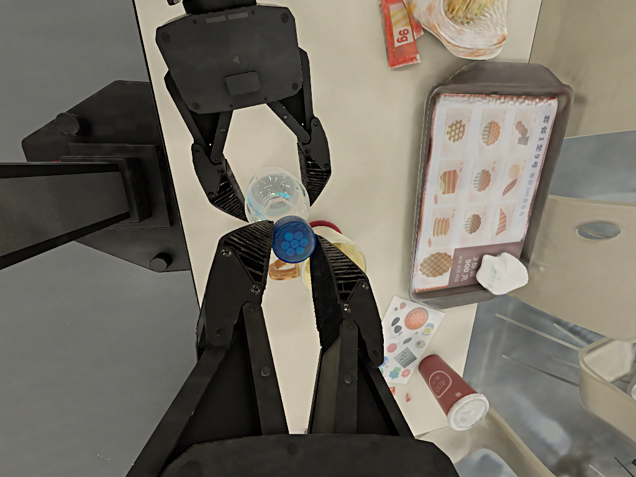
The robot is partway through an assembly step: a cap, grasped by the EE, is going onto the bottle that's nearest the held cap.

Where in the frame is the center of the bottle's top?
(280, 215)
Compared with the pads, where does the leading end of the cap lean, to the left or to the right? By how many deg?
0°
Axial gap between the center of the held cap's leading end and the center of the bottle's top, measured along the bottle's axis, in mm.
Can't tell exactly when looking along the axis: roughly 13 to 33 mm. A look from the side would help.
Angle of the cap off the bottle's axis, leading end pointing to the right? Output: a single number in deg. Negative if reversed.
-2
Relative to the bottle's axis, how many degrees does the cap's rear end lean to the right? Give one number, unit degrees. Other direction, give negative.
2
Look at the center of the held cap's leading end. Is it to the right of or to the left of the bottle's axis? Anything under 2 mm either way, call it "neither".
right
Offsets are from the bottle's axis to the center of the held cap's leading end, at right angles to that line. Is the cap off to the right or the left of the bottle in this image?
The right
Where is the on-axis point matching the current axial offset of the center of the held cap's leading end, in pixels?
(281, 221)
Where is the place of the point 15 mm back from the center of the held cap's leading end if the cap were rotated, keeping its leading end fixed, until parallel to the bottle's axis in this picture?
(293, 242)
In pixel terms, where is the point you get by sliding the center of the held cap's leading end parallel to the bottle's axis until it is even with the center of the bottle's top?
(289, 228)
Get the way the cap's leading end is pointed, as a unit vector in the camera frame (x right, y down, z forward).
[-0.23, -0.33, 0.92]
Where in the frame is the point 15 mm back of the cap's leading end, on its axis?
(294, 243)
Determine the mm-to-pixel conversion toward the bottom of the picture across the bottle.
1.2
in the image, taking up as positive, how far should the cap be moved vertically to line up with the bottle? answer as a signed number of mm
+12 mm
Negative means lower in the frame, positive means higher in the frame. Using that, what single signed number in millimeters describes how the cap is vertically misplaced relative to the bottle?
-12 mm
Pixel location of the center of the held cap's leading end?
(291, 236)
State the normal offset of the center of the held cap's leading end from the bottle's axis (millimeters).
13 mm
